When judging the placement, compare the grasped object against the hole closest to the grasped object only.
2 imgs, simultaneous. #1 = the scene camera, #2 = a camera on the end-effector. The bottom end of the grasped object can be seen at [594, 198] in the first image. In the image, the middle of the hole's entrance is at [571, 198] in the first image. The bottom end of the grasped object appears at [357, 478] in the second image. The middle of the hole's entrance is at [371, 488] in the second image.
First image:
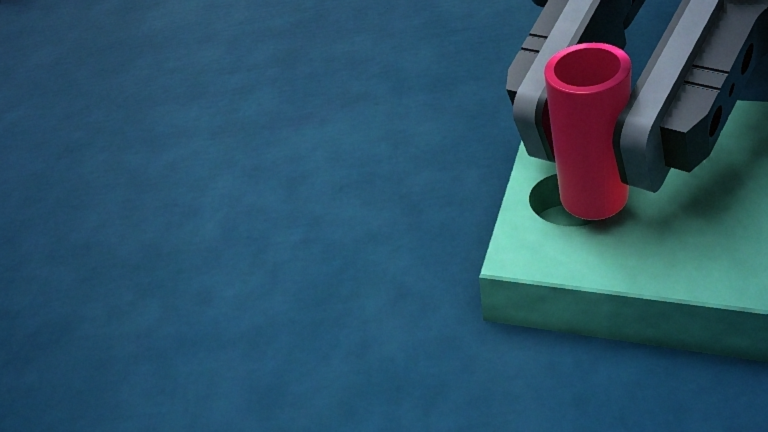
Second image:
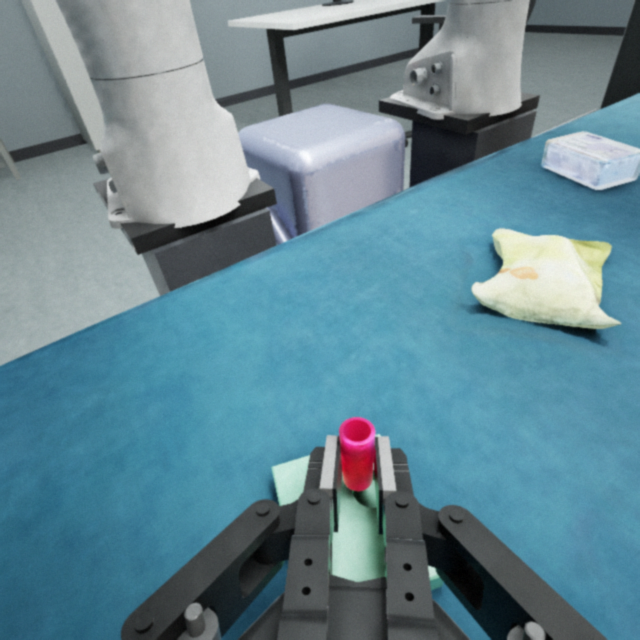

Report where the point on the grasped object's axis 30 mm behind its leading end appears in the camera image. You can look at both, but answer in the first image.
[588, 90]
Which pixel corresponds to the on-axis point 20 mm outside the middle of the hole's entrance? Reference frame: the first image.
[572, 127]
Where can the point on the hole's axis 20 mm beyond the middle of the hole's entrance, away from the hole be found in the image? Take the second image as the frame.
[370, 466]
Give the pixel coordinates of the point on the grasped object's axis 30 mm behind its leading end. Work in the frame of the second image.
[357, 438]
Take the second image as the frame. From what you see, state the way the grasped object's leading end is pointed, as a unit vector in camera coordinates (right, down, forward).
[0.06, 0.82, 0.57]
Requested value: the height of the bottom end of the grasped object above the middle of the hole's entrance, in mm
4.4 mm
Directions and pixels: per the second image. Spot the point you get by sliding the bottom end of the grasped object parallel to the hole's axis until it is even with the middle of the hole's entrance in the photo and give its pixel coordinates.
[358, 483]
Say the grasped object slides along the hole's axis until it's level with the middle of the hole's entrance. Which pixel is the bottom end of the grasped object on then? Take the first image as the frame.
[593, 212]
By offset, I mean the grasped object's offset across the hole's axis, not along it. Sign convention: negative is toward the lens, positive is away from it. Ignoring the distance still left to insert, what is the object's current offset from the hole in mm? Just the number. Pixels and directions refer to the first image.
-4.9
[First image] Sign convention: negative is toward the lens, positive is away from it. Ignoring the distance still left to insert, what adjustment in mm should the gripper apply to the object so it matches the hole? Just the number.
4.9
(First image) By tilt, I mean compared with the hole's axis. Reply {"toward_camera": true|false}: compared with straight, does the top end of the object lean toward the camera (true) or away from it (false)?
{"toward_camera": true}
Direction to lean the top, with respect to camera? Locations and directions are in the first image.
Away from the camera.
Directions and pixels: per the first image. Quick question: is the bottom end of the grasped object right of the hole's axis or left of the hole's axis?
right
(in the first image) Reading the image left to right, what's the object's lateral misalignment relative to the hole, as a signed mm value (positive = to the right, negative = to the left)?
+5.0 mm
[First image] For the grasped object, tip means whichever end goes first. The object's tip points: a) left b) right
b
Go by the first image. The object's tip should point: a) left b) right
a
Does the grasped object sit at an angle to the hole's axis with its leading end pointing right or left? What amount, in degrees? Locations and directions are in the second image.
left, 2°
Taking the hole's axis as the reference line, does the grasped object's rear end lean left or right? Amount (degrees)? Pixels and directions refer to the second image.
right, 2°
